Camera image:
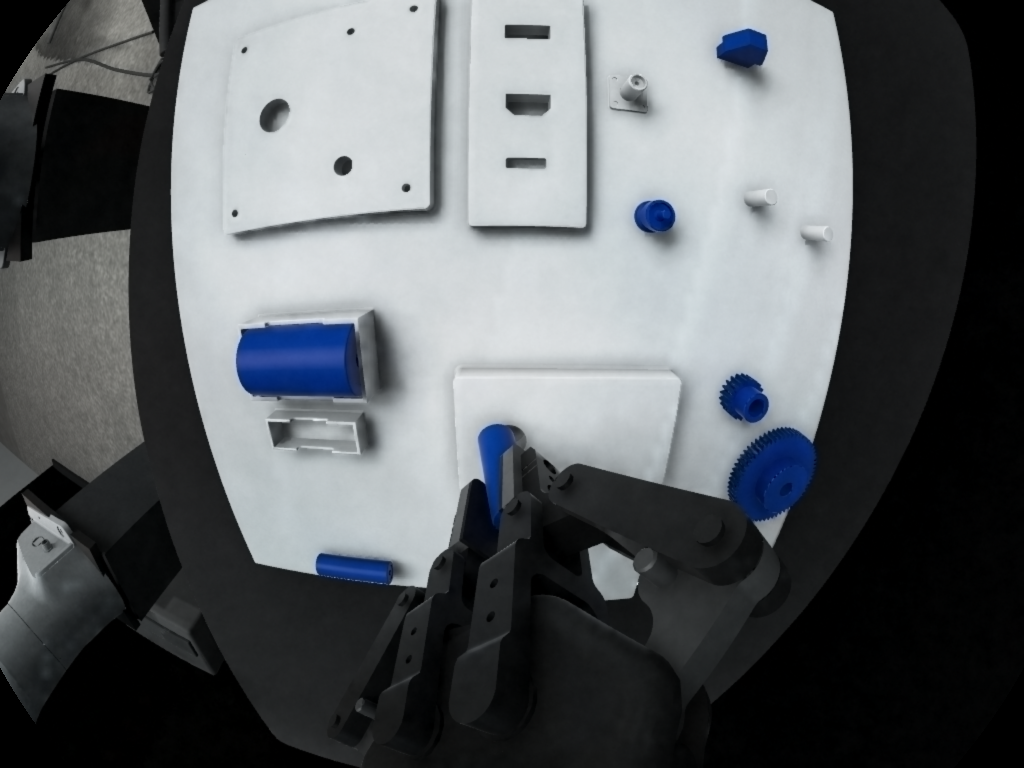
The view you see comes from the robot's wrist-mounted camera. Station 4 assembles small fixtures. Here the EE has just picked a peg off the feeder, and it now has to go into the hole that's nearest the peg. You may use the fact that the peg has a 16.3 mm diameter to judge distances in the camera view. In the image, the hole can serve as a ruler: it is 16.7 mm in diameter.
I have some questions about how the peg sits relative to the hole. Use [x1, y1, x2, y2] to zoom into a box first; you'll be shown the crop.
[440, 360, 550, 470]
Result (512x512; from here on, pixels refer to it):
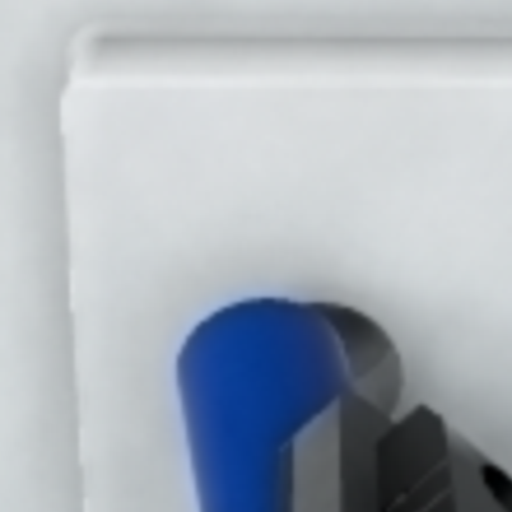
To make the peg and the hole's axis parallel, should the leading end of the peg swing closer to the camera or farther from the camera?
farther
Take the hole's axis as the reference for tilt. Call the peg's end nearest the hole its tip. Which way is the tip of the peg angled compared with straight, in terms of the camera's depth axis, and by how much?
Toward the camera, 9°
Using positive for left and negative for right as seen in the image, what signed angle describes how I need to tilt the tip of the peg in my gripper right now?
-10°
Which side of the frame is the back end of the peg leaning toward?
Right
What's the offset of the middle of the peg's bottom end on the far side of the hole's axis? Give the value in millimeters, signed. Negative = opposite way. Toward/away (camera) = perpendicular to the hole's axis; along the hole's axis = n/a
-4.4
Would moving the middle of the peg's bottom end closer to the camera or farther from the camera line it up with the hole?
farther
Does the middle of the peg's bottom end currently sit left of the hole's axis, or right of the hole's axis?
left
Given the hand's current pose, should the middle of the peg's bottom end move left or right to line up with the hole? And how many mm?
5.8 mm right
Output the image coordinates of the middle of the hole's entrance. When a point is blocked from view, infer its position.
(318, 379)
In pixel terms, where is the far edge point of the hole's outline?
(314, 452)
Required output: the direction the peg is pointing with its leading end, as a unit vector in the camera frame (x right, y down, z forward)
[-0.17, -0.49, 0.86]
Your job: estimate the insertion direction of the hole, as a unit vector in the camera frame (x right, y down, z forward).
[0.00, -0.35, 0.94]
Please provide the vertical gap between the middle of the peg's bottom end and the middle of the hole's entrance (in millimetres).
5.6
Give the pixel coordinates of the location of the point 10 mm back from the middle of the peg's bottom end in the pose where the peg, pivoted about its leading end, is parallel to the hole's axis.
(255, 415)
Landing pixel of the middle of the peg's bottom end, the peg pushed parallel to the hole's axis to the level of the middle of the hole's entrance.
(261, 337)
